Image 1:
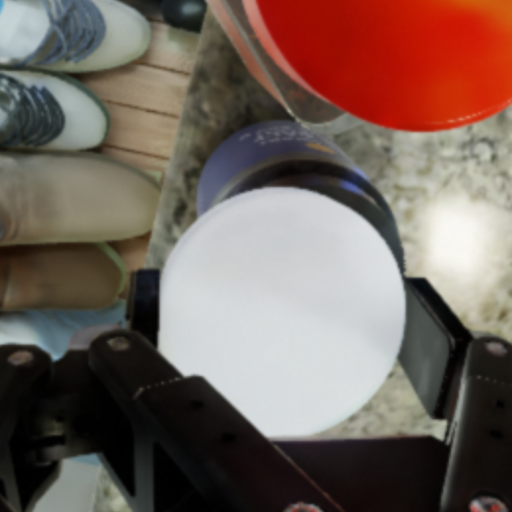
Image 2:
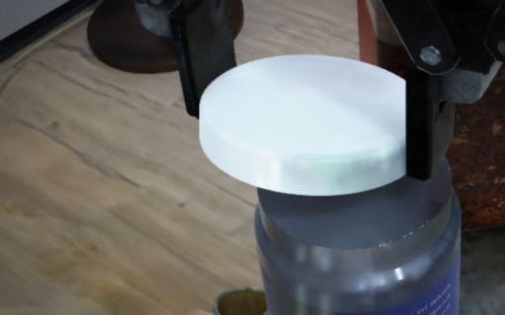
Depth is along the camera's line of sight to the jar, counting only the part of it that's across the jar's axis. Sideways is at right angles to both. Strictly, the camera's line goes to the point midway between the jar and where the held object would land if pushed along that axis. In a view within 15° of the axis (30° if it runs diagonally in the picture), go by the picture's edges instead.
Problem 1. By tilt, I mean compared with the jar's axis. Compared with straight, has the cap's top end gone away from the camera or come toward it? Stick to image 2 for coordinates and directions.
Away

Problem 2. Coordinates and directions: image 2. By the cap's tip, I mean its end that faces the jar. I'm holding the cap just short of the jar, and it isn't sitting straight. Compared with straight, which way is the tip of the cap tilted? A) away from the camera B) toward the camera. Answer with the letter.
B

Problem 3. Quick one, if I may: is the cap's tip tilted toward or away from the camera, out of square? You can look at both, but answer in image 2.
Toward

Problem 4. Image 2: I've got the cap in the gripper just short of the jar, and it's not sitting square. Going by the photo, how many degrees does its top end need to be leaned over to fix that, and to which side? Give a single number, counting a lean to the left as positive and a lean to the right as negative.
6.5°

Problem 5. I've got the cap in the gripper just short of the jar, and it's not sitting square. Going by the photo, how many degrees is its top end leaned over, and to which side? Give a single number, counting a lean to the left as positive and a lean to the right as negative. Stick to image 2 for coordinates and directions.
-6.5°

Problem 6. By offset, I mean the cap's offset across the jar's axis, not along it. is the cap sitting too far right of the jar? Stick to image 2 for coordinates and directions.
no

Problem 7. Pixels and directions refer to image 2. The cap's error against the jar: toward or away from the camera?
Away
